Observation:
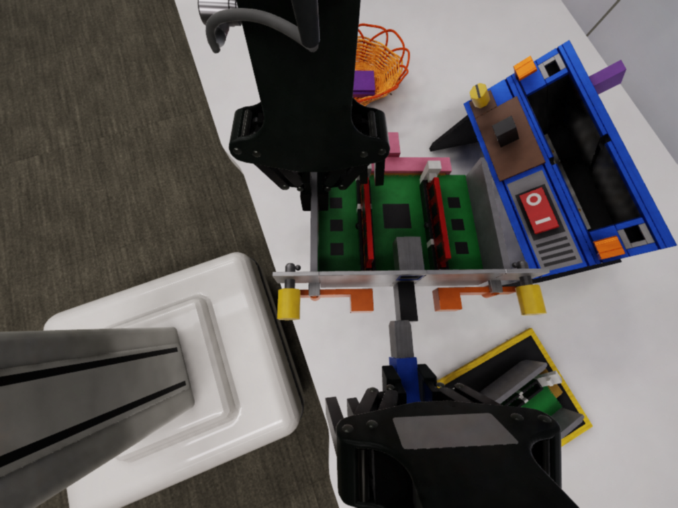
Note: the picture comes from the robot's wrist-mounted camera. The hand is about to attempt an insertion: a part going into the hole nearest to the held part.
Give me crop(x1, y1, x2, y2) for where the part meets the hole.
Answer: crop(330, 240, 490, 400)
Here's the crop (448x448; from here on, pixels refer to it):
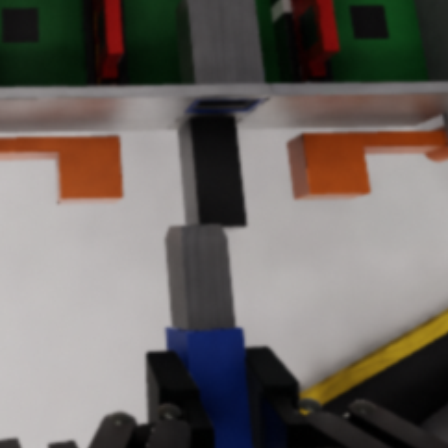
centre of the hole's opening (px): (224, 106)
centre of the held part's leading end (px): (194, 224)
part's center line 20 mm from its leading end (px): (202, 313)
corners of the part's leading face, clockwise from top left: (166, 226), (180, 225), (223, 223), (208, 224)
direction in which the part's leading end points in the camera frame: [-0.04, -0.97, 0.24]
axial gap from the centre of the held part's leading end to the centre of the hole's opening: 28.2 mm
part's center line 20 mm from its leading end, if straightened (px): (201, 314)
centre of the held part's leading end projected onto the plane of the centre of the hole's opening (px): (184, 108)
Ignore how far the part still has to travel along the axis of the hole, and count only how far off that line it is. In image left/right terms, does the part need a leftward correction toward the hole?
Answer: No
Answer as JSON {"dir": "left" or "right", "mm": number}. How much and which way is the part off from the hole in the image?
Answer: {"dir": "left", "mm": 9.6}
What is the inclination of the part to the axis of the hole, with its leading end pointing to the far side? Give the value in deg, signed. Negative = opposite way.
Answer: -5
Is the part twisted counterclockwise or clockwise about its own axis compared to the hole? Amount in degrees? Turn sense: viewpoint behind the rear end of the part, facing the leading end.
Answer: 11° clockwise
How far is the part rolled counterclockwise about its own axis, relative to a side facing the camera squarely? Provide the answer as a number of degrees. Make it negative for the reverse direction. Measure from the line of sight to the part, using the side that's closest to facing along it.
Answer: -25
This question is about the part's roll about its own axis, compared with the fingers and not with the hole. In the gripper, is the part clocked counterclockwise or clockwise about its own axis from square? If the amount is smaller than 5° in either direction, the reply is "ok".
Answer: clockwise
